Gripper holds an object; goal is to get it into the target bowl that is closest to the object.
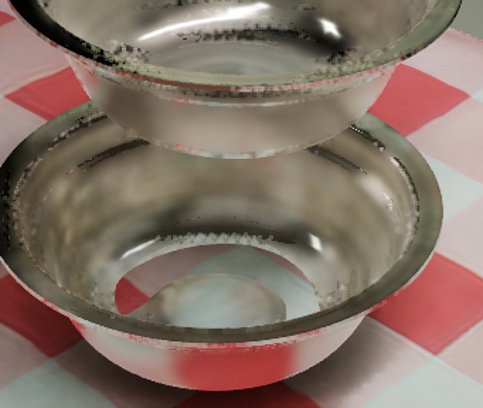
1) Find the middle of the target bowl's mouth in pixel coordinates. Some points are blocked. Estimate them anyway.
[214, 197]
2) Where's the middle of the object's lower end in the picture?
[232, 95]
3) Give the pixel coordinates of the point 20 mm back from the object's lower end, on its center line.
[233, 38]
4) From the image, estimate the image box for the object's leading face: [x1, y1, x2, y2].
[114, 37, 349, 160]
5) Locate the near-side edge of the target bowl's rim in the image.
[213, 328]
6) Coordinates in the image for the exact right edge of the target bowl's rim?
[417, 198]
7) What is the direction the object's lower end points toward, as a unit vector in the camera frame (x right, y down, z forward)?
[-0.06, 0.82, 0.58]
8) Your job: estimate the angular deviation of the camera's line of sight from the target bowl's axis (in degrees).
55
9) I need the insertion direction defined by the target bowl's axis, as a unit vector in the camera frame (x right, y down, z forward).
[-0.05, 0.81, 0.58]
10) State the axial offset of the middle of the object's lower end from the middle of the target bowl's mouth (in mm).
15
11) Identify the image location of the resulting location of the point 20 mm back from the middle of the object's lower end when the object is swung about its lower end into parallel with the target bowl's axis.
[232, 38]
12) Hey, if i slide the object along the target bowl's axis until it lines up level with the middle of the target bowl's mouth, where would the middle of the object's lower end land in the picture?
[231, 135]
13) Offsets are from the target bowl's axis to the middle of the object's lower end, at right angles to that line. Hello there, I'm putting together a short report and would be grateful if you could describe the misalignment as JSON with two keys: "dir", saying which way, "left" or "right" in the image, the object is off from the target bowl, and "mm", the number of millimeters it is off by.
{"dir": "right", "mm": 5}
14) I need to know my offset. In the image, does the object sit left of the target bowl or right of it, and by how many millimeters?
Right of it, 5 mm
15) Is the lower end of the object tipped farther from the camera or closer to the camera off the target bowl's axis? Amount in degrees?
0 degrees
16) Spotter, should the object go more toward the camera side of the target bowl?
Yes
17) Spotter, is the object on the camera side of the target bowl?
No
